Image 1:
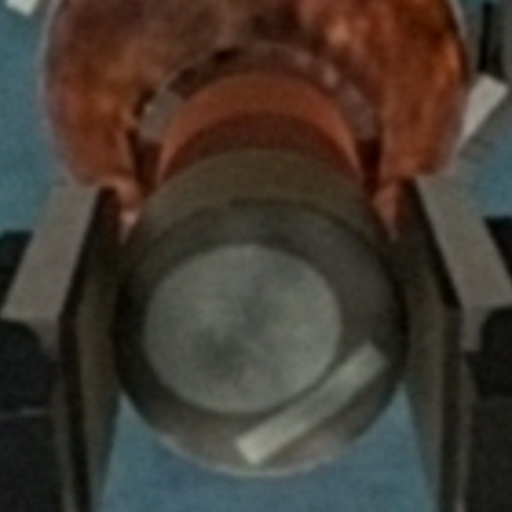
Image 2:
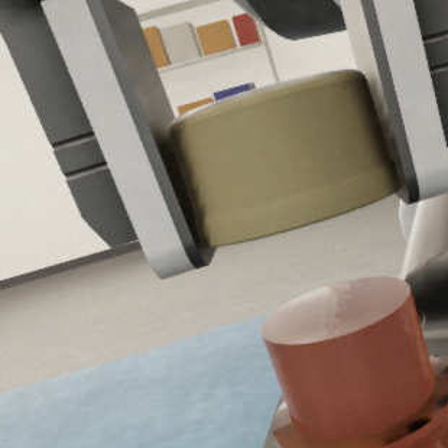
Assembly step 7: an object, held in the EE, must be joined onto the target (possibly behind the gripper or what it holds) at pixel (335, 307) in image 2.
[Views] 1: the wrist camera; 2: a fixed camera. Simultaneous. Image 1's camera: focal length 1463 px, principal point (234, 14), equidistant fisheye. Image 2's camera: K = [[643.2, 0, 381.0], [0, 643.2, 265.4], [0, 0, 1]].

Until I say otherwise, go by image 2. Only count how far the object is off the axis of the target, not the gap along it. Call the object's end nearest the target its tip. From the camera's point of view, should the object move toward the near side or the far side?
Toward the far side.
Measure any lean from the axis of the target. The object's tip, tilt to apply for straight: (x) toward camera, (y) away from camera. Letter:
y
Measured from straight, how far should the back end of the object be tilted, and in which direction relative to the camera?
5°, toward the camera
